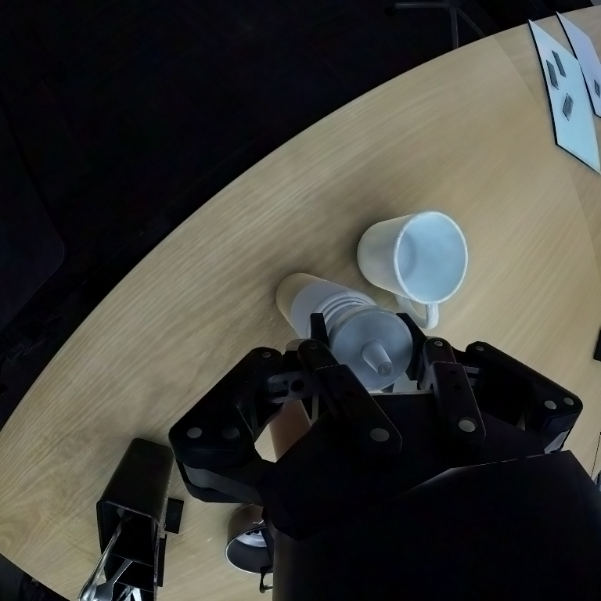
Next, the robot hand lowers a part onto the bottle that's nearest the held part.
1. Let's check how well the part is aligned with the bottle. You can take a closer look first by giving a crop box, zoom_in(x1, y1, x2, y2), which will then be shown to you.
zoom_in(280, 250, 460, 430)
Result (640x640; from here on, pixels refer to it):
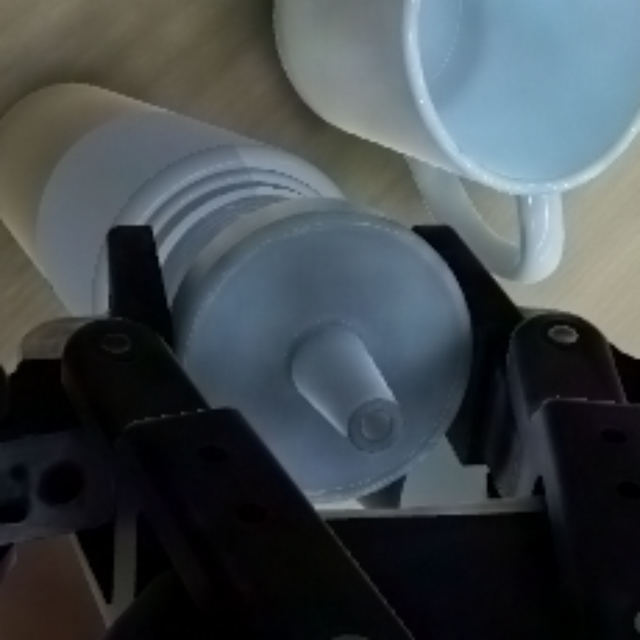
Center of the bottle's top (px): [269, 314]
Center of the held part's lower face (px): [311, 342]
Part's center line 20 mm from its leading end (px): [347, 386]
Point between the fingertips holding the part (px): [277, 276]
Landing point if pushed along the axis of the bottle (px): [258, 303]
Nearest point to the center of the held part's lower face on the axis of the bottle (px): [323, 354]
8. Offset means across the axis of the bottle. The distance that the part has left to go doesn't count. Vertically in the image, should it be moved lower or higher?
Lower
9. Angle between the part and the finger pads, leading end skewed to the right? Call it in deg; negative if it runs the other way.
0
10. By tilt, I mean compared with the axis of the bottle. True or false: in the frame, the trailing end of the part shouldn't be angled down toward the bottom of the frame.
False
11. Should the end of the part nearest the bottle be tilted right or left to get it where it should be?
left
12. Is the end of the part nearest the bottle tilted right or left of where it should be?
right
